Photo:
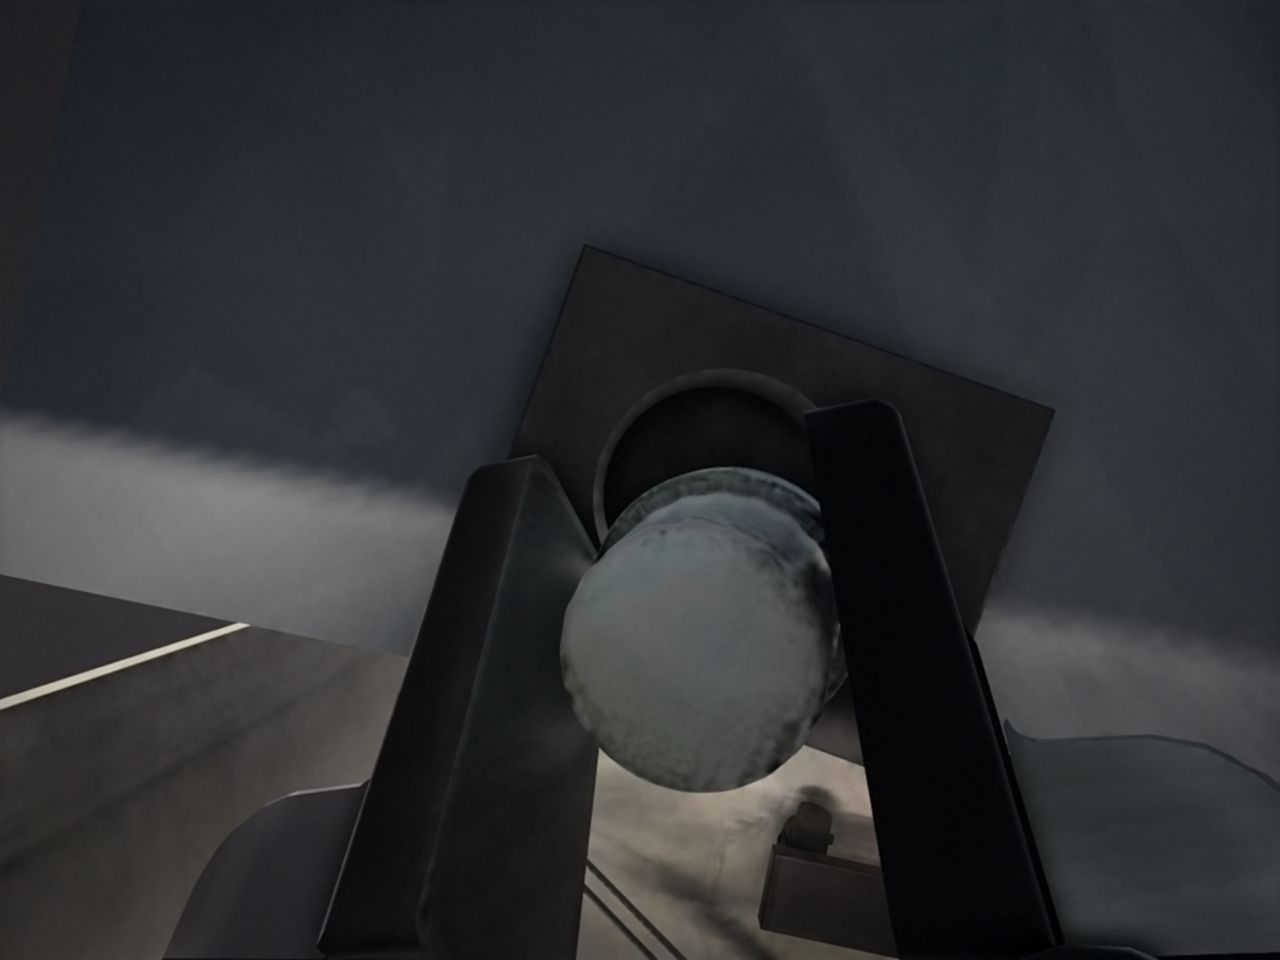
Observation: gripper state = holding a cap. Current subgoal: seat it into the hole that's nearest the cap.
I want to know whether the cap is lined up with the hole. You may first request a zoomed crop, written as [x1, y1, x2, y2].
[420, 300, 1080, 960]
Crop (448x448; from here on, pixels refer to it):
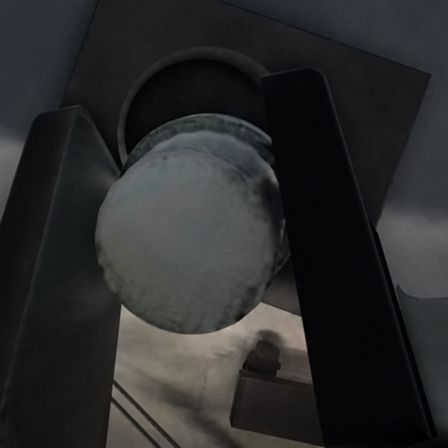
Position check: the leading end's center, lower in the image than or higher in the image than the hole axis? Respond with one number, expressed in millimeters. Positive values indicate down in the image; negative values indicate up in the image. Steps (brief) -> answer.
Leading end at (210, 198), hole at (206, 135)
Gap along the axis ≈ 5.1 mm
Pushed straight in, it lands at (207, 194)
Its miss has a component of 59.2 px down in the image
Scale that way ≈ 6.34 px/mm
Offset = 59.2 / 6.34 = 9.3 mm
=> 9.3
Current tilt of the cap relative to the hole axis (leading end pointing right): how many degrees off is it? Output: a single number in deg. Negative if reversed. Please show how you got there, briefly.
Leading end at (210, 198)
20 mm back along its center line: (189, 234)
If it were straight, that would be at (225, 222)
The difference has a component of 36.1 px left
At about 8.98 px/mm, that's 36.1 / 8.98 = 4.0 mm
Its tail end leans asin(4.0 / 20) = 12° that way, so its leading end points right
=> 12
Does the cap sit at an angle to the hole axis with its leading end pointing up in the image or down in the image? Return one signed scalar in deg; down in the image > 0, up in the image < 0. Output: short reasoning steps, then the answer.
Leading end at (210, 198)
20 mm back along its center line: (189, 234)
If it were straight, that would be at (225, 222)
The difference has a component of 12.8 px down in the image
At about 8.98 px/mm, that's 12.8 / 8.98 = 1.4 mm
Its tail end leans asin(1.4 / 20) = 4° that way, so its leading end points up in the image
=> -4
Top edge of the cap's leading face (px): (209, 113)
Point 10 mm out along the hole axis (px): (211, 136)
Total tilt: 12 degrees
